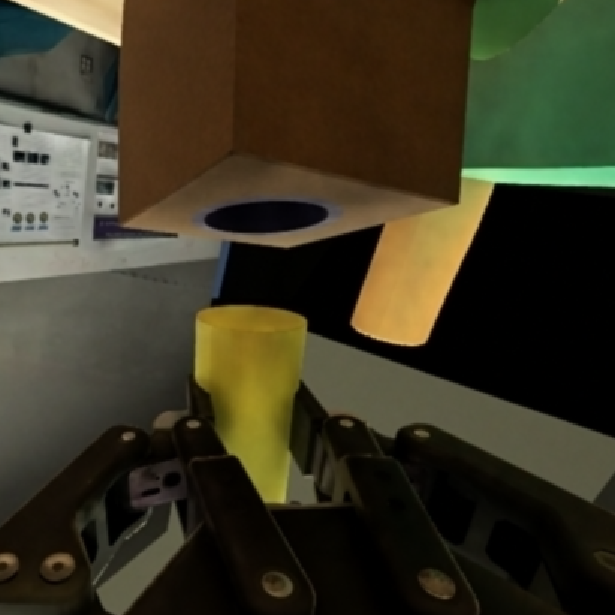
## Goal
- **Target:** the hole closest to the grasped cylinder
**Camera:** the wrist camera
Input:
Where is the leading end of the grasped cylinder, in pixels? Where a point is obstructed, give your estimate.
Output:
(250, 316)
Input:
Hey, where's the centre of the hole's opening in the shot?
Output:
(264, 219)
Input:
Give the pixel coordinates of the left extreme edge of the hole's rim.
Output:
(203, 222)
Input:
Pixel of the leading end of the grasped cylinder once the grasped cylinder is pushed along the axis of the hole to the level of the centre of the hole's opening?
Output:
(253, 220)
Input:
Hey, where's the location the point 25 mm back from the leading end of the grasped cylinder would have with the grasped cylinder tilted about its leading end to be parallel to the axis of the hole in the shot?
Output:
(248, 387)
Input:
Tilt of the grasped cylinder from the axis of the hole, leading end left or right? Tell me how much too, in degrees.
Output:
3° right
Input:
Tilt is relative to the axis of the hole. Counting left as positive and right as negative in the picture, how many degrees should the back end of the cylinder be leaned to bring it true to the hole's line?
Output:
-3°
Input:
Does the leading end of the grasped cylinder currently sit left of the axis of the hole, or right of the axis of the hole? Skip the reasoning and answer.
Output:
left
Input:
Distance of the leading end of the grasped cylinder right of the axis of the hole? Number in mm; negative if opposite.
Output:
-3.8
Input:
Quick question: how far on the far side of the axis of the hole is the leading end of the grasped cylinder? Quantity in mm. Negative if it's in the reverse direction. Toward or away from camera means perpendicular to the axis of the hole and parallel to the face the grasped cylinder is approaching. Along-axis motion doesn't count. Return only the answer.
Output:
0.2
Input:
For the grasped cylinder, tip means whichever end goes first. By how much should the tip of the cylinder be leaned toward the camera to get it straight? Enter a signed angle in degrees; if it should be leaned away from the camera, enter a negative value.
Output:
-15°
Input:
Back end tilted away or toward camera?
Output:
away
